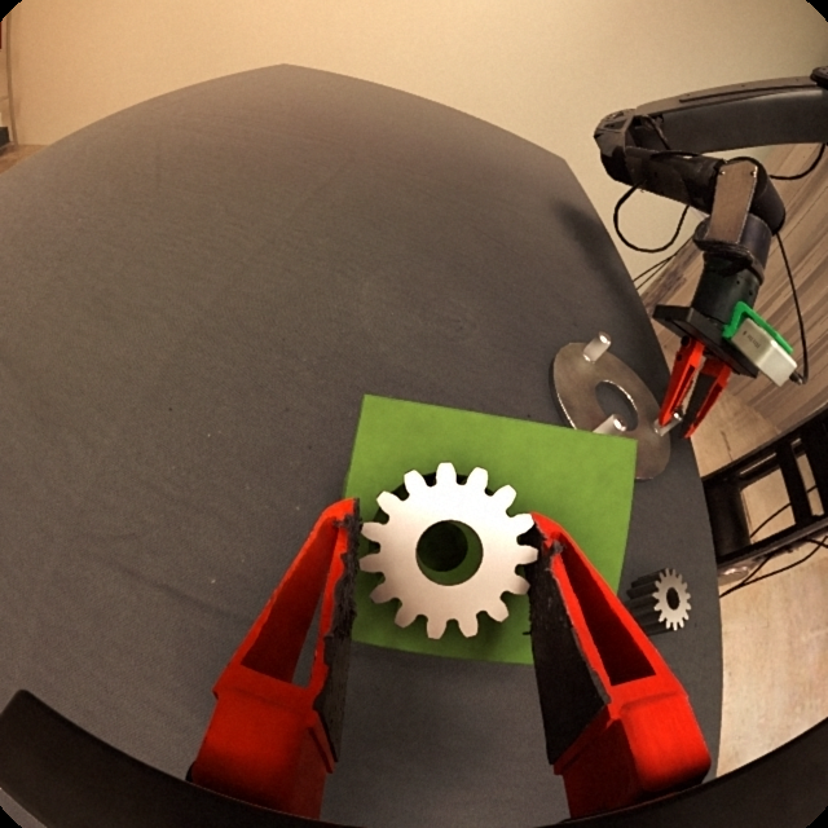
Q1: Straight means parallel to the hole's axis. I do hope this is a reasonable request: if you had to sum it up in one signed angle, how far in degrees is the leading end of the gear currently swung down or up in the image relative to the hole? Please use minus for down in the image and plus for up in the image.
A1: -4°
